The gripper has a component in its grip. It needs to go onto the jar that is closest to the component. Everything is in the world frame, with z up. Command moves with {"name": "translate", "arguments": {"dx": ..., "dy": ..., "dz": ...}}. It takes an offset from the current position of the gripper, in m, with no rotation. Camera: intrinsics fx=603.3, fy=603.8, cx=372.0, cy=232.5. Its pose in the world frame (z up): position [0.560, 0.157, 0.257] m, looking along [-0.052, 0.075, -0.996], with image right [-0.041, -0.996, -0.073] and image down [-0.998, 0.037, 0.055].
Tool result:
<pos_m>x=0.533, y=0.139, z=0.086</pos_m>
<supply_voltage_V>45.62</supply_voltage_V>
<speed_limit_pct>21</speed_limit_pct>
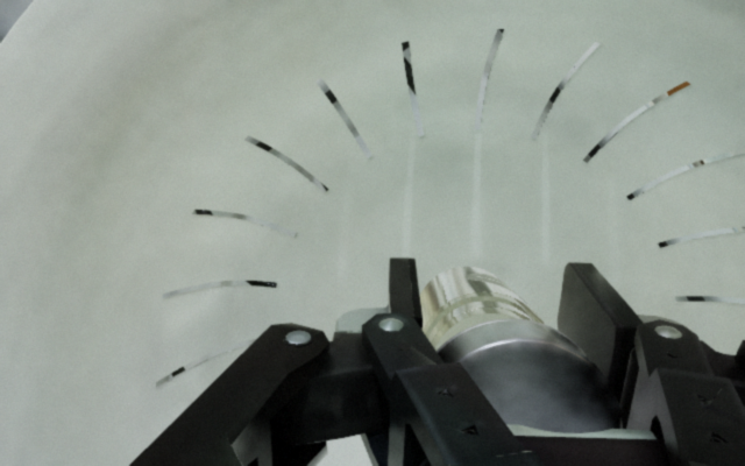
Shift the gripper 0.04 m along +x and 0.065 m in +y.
{"name": "translate", "arguments": {"dx": 0.040, "dy": 0.065, "dz": 0.000}}
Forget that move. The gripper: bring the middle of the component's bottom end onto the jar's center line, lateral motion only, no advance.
{"name": "translate", "arguments": {"dx": -0.001, "dy": 0.000, "dz": 0.000}}
